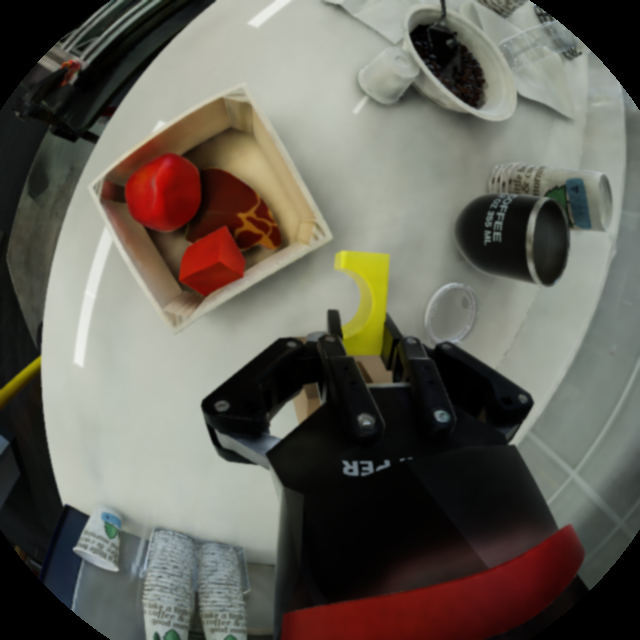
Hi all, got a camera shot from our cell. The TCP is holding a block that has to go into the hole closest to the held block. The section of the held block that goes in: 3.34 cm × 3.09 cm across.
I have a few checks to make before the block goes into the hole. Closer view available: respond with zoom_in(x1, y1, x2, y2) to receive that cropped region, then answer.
zoom_in(240, 240, 490, 490)
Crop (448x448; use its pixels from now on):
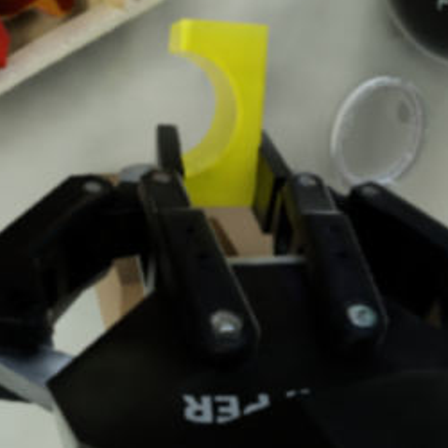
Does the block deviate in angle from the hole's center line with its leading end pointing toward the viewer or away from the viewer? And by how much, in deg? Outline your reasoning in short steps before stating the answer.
If it were straight, the block would be seen about 65° from end-on
It's seen about 75° from end-on
Its rear end leans 75 - 65 = 10° away from the viewer, so its leading end points toward the viewer
Answer: 10° toward
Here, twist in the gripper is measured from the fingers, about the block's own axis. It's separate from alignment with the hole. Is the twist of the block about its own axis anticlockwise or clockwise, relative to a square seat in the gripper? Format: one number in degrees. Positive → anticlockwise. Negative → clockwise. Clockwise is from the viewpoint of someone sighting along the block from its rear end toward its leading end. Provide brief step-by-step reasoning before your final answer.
Across its leading end, its midline runs from [166, 193] to [247, 195]
Square in the fingers, that would run from [166, 193] to [248, 196]
So it's rolled about 2° anticlockwise
Answer: 2
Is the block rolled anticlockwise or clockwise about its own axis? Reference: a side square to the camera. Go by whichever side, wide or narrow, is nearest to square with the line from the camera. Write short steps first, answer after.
Across its leading end, its midline runs from [166, 193] to [247, 195]
Square to the camera, that would run from [166, 191] to [249, 198]
So it's rolled about 12° anticlockwise
Answer: Anticlockwise
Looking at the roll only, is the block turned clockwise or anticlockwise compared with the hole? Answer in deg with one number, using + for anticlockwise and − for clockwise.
-11
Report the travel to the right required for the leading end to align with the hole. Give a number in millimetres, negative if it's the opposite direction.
-3.2
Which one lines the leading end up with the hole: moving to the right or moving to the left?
Left
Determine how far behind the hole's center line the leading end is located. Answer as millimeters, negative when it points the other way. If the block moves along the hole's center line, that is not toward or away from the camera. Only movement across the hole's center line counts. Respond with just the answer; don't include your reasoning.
-15.0
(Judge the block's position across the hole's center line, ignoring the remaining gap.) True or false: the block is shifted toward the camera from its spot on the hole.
True
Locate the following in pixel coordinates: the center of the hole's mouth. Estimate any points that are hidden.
[194, 238]
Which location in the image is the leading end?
[208, 194]
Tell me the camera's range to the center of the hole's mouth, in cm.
20.0 cm
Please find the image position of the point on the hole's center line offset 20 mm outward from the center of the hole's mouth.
[199, 195]
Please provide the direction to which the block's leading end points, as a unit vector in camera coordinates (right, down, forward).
[-0.05, 0.99, 0.15]
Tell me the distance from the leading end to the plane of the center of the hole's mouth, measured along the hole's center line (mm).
27.6
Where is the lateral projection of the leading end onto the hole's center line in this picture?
[201, 178]
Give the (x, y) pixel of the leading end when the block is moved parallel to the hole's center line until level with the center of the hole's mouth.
[200, 258]
